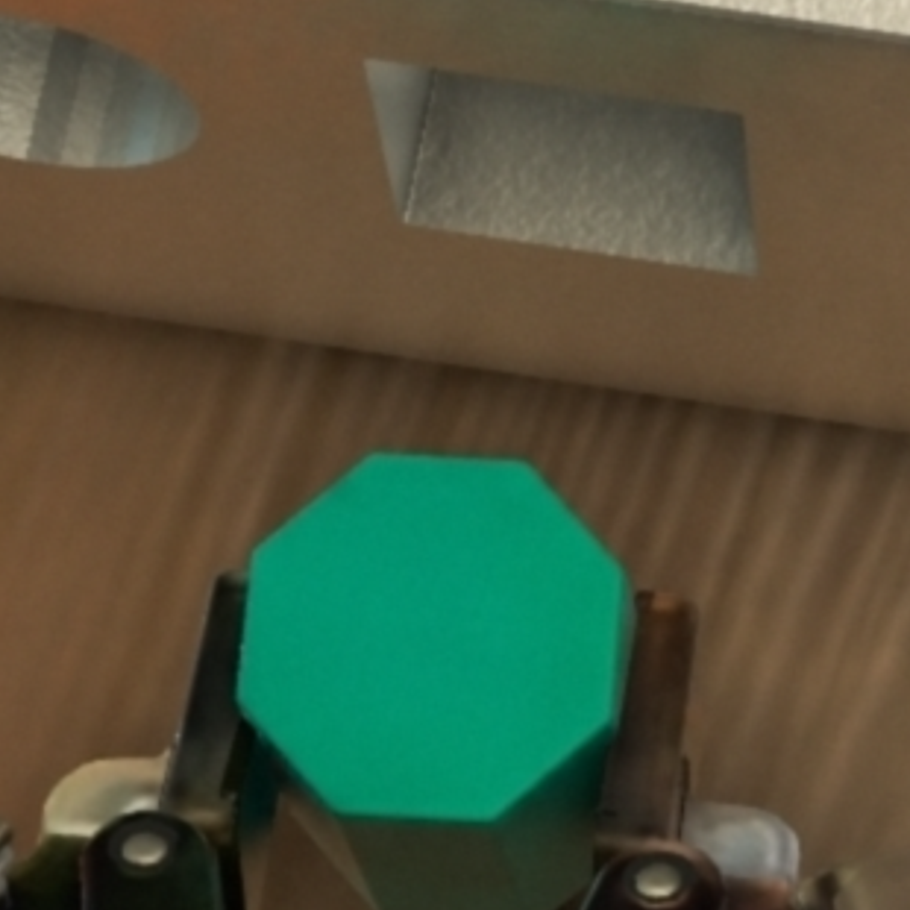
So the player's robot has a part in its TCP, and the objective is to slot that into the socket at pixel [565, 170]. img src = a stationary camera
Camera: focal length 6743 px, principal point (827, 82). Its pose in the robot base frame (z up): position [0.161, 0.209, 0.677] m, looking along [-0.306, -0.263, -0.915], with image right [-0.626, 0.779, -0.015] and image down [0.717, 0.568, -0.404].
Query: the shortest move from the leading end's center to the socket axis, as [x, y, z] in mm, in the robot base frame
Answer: [-2.4, 4.3, 20.1]
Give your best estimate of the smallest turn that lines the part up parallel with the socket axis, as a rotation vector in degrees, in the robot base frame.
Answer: [1, -2, -5]
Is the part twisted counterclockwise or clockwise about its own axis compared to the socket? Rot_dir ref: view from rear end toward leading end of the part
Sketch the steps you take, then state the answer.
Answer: Across its leading end, its midline runs from (381, 515) to (561, 525)
Matched to the socket, that would run from (381, 514) to (561, 525)
So it's rolled about 2° counterclockwise
Final answer: counterclockwise
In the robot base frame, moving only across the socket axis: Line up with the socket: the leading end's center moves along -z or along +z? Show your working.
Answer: Move right ≈ 2.3 mm, along [-0.48, 0.87, -0.13]
Move to the far side ≈ -20.6 mm, along [0.06, -0.11, -0.99]
z: 2.3 × -0.13 + -20.6 × -0.99 = 20.1 mm
Final answer: +z
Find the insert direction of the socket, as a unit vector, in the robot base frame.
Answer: [-0.87, -0.49, 0.00]
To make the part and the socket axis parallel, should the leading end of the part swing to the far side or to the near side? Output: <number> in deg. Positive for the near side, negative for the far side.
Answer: -1
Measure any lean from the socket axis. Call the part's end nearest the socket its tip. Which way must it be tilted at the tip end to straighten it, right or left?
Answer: right
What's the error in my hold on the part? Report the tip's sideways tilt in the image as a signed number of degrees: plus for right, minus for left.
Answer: -5°
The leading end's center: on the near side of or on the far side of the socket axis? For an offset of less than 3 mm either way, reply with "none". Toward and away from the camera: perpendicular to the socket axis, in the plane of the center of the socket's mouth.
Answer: far side
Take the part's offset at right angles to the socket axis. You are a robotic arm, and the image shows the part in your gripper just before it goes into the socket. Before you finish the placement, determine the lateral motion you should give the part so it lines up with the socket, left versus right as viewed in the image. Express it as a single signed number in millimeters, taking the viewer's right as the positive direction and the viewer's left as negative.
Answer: +2.3 mm
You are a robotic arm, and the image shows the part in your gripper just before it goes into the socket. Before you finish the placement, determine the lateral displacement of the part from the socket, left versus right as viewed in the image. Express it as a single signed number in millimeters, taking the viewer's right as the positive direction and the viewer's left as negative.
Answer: -2.3 mm
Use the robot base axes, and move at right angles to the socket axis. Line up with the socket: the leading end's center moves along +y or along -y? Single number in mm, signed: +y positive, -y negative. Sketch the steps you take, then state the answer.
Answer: Move right ≈ 2.3 mm, along [-0.48, 0.87, -0.13]
Move to the far side ≈ -20.6 mm, along [0.06, -0.11, -0.99]
y: 2.3 × 0.87 + -20.6 × -0.11 = 4.3 mm
Final answer: 4.3
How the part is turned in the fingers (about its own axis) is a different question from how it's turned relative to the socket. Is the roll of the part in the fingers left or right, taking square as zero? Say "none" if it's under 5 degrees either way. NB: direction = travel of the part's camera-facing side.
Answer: none
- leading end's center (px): (471, 520)
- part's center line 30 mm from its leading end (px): (442, 809)
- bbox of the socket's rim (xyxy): [363, 58, 758, 276]
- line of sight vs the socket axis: 68 degrees
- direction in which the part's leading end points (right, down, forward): [0.08, -0.93, 0.37]
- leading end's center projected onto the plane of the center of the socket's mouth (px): (528, 240)
